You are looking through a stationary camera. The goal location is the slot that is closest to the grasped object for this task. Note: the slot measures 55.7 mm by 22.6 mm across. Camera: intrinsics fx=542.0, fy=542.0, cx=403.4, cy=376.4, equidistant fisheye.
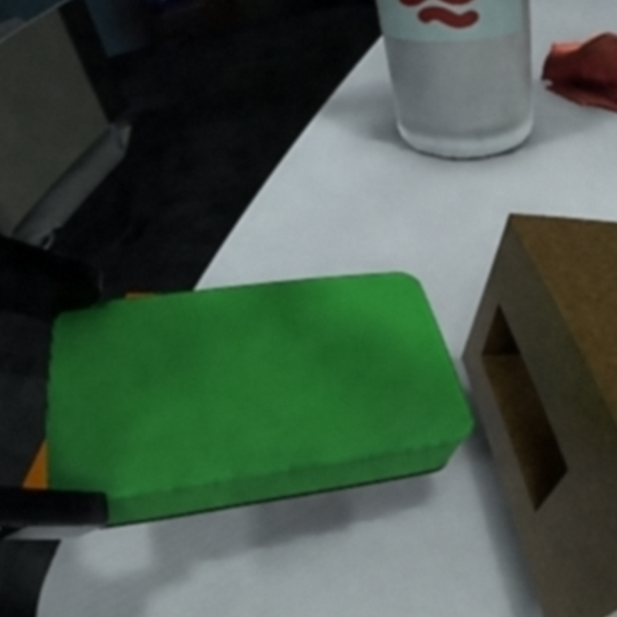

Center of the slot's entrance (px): (517, 403)
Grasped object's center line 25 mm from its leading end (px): (350, 378)
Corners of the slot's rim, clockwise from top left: (498, 302), (568, 470), (535, 513), (479, 354)
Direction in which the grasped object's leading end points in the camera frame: [0.93, -0.13, 0.33]
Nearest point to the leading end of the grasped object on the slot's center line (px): (453, 408)
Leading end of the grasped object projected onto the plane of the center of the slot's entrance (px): (496, 363)

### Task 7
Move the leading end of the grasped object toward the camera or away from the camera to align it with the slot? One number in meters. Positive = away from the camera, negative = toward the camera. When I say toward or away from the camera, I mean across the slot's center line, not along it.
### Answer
-0.0127

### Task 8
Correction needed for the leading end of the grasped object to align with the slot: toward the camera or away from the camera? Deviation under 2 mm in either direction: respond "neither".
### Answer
Toward

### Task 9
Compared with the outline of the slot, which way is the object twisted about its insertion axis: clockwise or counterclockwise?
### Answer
It's twisted clockwise.

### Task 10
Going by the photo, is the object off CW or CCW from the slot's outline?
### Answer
It's off 8° CW.

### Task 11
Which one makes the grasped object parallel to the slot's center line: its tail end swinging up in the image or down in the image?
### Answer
Up

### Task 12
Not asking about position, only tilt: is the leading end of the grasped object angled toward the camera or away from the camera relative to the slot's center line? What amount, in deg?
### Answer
6° away
